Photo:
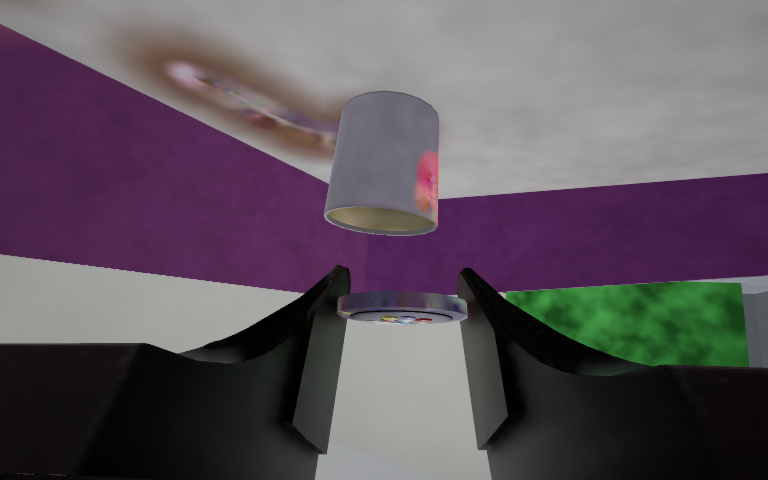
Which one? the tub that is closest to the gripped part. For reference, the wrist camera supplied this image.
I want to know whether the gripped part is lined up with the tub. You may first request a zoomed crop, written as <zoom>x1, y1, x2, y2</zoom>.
<zoom>300, 160, 530, 390</zoom>
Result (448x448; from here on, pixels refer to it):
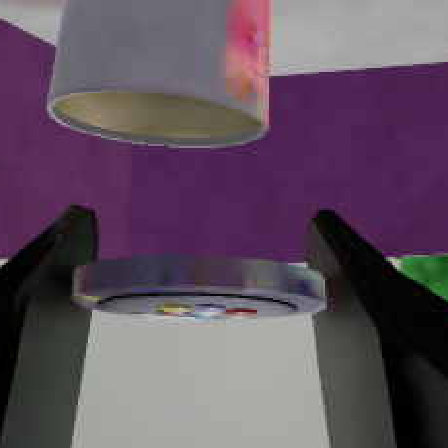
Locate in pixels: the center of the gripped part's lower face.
[197, 279]
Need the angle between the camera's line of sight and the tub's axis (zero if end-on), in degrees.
76 degrees
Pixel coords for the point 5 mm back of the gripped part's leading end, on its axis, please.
[196, 306]
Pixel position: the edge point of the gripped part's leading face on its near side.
[203, 255]
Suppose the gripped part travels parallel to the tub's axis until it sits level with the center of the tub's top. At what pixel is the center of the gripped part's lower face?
[209, 128]
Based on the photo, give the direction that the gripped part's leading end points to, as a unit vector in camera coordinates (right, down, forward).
[0.03, -0.94, 0.33]
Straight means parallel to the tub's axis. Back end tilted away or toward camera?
toward
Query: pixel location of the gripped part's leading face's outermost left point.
[71, 275]
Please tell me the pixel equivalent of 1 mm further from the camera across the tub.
1.2
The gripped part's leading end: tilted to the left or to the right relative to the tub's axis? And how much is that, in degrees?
Left, 4 degrees
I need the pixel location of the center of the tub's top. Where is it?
[156, 123]
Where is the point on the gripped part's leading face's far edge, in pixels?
[192, 296]
